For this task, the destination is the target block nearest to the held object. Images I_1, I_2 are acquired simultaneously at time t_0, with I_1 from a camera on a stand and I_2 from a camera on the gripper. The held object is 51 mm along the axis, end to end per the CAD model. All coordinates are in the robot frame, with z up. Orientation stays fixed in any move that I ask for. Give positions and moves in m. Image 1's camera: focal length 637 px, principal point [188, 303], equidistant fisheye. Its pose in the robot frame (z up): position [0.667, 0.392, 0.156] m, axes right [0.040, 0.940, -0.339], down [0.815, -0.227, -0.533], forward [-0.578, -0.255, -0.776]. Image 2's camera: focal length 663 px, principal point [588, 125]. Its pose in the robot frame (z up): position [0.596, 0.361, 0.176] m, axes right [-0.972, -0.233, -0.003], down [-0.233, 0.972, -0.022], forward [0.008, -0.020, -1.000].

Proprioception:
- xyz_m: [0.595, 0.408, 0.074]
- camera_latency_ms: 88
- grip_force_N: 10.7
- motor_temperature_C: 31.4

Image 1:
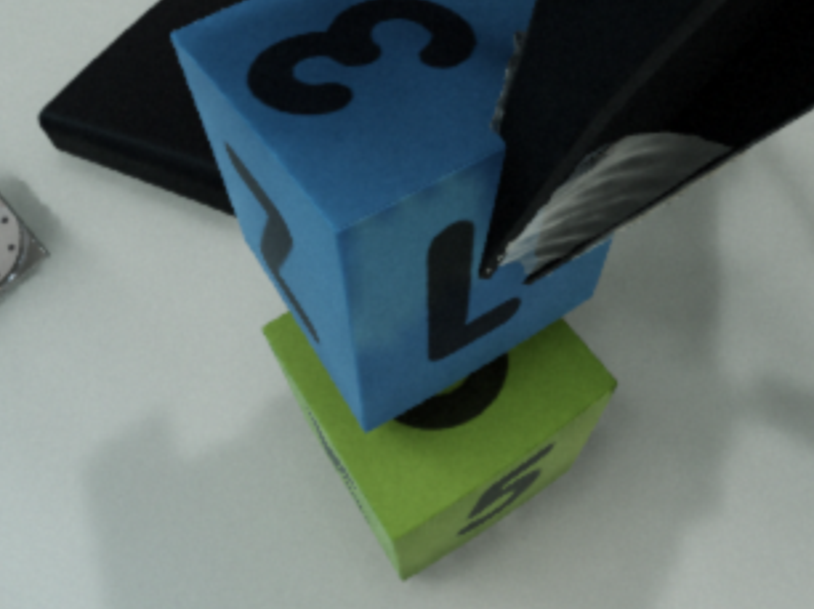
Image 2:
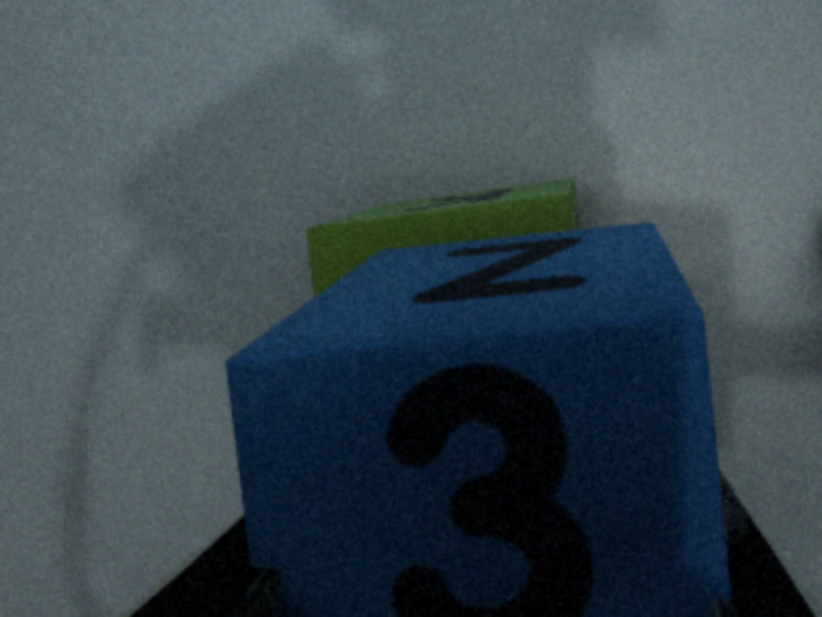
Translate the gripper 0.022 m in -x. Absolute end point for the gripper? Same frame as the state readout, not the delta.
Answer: [0.573, 0.408, 0.074]

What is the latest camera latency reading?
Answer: 88 ms
